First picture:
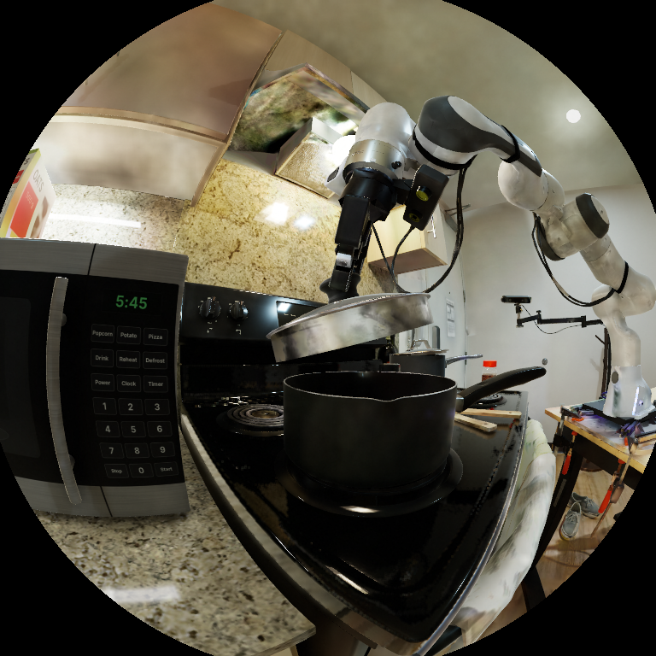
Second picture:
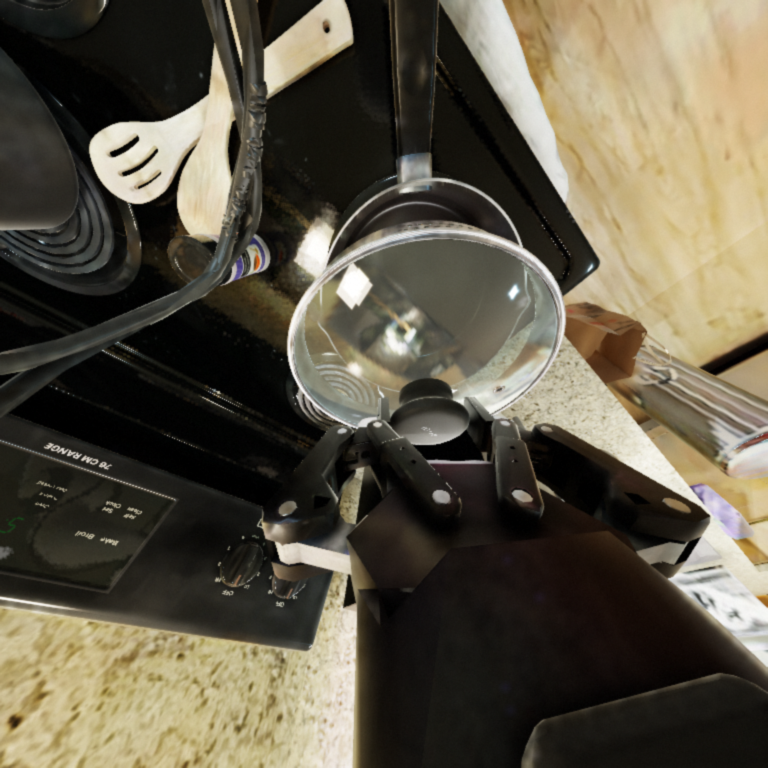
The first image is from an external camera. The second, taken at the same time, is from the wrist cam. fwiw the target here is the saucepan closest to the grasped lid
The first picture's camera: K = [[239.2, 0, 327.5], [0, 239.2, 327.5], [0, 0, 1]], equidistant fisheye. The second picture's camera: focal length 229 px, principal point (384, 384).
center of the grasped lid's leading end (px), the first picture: (355, 343)
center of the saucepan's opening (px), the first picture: (371, 381)
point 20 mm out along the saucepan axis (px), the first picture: (371, 364)
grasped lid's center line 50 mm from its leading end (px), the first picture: (345, 304)
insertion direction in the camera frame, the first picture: [-0.02, 1.00, -0.08]
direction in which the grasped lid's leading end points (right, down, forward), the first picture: [0.24, 0.97, -0.07]
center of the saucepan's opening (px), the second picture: (419, 311)
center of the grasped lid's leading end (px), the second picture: (415, 349)
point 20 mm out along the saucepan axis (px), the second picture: (421, 318)
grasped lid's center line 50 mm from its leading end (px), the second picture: (422, 392)
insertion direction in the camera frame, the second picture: [0.03, -0.57, 0.82]
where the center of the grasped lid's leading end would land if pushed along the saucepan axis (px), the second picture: (411, 330)
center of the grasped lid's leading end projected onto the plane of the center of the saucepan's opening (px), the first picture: (354, 380)
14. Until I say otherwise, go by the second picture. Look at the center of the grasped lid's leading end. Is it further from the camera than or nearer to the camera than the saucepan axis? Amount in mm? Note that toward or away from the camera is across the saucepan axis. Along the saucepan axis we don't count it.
further, 17.0 mm
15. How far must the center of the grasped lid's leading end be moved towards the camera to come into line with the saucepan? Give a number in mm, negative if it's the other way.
17.0
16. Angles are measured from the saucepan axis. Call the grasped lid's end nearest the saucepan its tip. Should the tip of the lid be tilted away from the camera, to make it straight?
Yes
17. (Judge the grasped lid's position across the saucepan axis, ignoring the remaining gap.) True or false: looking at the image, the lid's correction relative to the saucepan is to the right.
True
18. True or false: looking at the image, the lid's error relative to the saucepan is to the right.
False
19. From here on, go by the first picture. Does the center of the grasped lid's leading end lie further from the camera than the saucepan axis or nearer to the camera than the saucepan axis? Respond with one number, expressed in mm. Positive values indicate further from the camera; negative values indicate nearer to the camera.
6.9
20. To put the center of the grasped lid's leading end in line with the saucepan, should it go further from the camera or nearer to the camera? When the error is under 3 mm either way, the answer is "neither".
nearer
